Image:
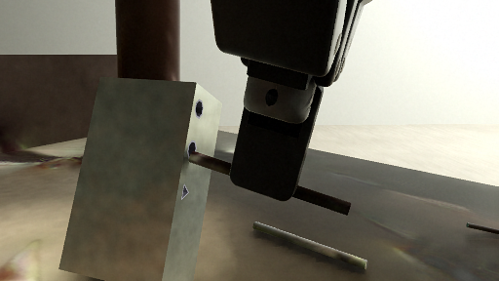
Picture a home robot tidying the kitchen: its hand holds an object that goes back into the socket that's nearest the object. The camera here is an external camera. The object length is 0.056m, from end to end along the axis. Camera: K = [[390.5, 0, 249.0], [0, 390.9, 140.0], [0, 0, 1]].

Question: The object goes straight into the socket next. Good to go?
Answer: Not yet. Tilt the object's rear end 11° toward the top of the picture and 4° toward the viewer, pivoting on its leading end. Move the object 2.4 mm toward the top of the picture and 2.4 mm away from the viewer. Then push it straight in.
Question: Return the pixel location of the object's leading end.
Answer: (191, 156)
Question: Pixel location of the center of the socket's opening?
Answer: (192, 149)
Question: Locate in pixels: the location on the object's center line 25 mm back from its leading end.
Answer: (258, 179)
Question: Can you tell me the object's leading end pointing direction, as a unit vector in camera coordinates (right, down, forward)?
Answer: [-0.93, -0.29, 0.24]
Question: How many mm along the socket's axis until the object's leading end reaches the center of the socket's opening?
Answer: 1.4 mm
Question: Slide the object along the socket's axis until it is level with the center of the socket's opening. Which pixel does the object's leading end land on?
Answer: (188, 156)
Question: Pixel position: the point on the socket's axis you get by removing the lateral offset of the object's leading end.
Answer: (195, 150)
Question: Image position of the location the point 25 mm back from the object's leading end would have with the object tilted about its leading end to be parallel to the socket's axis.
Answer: (260, 164)
